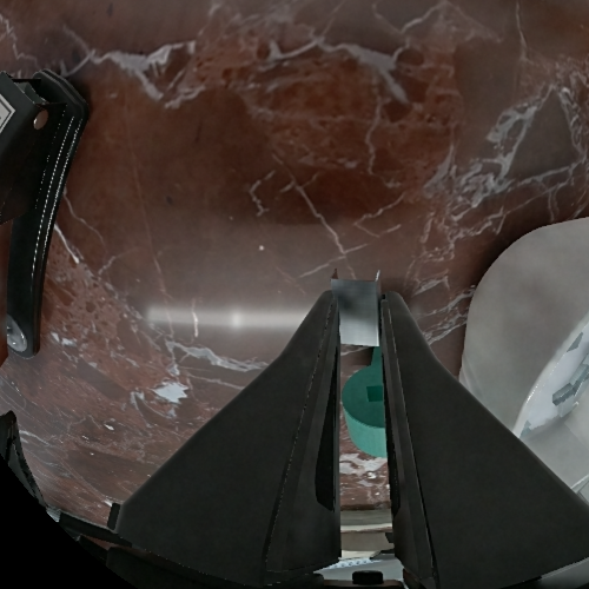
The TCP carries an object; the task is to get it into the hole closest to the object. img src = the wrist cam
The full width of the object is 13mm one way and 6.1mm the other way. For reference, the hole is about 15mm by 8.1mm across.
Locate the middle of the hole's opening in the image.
x=386, y=392
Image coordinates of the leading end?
x=360, y=338
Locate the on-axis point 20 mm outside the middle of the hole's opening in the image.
x=383, y=357
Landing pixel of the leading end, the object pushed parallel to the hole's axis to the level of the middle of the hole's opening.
x=368, y=404
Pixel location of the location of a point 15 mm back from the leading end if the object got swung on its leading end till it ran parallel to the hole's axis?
x=356, y=299
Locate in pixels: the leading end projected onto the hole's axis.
x=381, y=326
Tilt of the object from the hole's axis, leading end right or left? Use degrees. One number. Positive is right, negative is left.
-0.6
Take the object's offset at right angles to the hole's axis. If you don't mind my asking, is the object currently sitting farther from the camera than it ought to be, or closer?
closer
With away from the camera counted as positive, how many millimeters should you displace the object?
5.3 mm
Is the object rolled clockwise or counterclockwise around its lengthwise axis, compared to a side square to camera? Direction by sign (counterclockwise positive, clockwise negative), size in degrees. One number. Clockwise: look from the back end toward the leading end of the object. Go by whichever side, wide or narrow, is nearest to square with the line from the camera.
-13.8
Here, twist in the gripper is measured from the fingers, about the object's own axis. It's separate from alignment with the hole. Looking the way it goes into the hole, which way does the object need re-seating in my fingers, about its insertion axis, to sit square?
Counterclockwise
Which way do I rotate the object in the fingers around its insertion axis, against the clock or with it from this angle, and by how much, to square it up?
Against the clock, 9.9°
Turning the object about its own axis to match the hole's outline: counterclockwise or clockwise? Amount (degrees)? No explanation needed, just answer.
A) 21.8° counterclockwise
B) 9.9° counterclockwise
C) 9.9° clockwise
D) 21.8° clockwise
B
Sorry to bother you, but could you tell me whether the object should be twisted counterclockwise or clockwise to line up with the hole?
Counterclockwise
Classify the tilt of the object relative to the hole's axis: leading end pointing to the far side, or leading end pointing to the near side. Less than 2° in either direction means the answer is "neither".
neither
